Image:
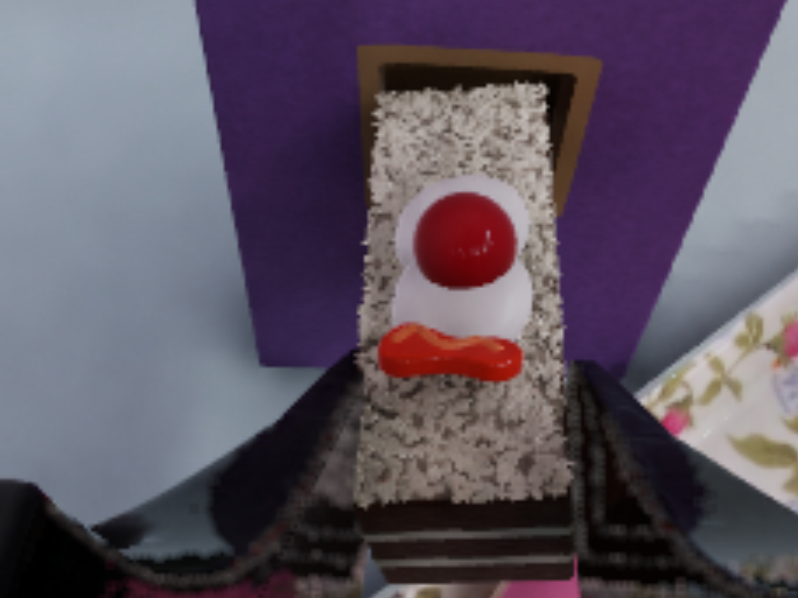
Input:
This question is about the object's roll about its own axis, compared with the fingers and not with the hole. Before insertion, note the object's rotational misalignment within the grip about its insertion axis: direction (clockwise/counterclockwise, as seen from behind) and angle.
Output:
Counterclockwise, 6°
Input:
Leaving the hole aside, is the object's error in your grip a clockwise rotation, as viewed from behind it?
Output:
No
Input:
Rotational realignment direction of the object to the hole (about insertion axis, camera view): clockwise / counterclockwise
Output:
clockwise
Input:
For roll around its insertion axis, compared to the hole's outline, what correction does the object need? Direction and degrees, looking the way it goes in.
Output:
Clockwise 10°
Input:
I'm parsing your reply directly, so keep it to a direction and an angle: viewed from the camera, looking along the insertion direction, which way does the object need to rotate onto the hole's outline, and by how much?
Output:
clockwise 10°
